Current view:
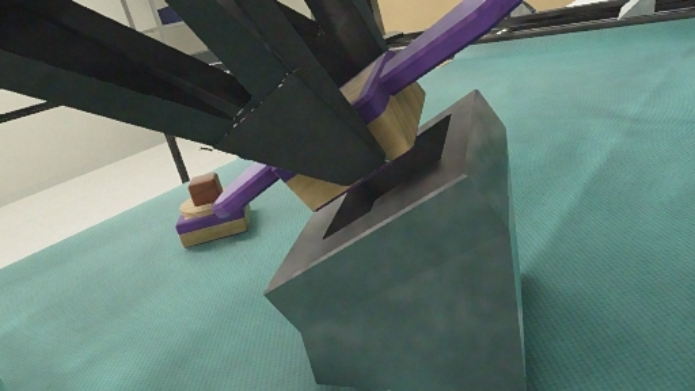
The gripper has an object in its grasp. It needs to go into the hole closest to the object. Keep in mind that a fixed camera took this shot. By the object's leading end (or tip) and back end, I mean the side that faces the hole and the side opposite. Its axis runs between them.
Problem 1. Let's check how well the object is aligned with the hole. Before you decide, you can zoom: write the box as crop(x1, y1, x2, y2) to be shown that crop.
crop(240, 60, 480, 300)
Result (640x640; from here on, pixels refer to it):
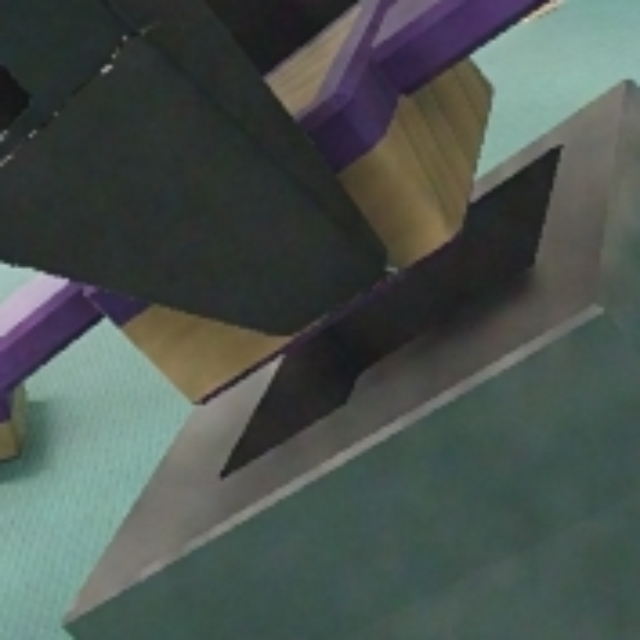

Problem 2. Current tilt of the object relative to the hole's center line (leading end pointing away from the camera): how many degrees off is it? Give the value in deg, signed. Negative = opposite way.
5

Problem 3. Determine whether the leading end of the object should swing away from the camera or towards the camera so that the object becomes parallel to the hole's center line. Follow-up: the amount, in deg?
towards, 5 degrees

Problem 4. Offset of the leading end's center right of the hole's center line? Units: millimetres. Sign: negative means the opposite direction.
0.2

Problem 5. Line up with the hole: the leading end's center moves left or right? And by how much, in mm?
left, 0.2 mm

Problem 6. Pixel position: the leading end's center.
x=353, y=247

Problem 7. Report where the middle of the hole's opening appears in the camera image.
x=397, y=304

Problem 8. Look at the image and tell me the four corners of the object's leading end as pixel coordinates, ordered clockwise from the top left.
x=271, y=250, x=502, y=91, x=468, y=243, x=193, y=416

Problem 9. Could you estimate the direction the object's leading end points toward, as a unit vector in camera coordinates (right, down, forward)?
[0.65, 0.70, 0.30]

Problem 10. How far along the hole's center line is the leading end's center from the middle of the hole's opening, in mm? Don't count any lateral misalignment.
6.9 mm

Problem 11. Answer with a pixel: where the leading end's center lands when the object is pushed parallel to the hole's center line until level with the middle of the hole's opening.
x=398, y=302

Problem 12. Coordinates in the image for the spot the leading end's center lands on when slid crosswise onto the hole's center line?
x=352, y=249
